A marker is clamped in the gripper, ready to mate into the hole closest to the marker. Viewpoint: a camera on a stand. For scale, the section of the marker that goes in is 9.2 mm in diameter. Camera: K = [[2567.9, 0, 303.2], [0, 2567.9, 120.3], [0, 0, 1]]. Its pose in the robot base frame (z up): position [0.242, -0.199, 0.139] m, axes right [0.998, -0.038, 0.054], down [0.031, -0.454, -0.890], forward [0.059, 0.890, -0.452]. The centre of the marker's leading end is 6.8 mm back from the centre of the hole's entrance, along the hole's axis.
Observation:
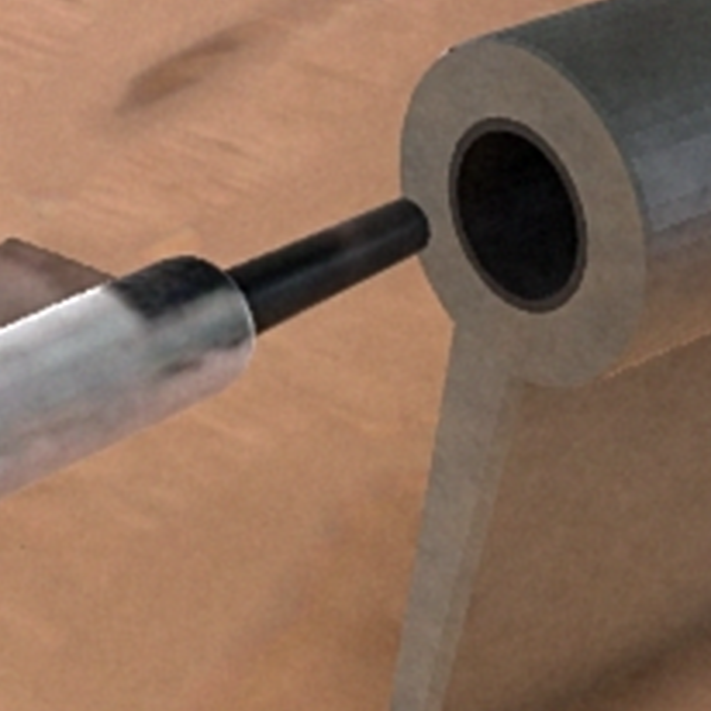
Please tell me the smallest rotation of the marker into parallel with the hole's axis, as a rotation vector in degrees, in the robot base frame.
[-1, 1, -5]
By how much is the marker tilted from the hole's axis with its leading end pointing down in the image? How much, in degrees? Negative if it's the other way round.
-4
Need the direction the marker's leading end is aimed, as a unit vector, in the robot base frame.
[0.75, 0.66, 0.02]
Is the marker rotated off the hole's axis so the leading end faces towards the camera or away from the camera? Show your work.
If it were straight, the marker would be seen about 53° from end-on
It's seen about 50° from end-on
Its tail end leans 53 - 50 = 3° towards the camera, so its leading end points away from the camera
=> away
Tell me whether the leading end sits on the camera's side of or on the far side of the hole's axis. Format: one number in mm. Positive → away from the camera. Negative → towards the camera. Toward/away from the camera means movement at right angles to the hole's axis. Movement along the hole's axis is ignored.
+2.1
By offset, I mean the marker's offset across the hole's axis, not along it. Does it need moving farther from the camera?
No.
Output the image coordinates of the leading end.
(414, 222)
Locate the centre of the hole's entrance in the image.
(515, 215)
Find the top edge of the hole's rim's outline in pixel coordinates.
(485, 132)
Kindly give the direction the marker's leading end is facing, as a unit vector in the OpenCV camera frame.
[0.72, -0.30, 0.63]
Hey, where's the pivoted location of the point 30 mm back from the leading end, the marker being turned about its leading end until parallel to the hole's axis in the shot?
(45, 354)
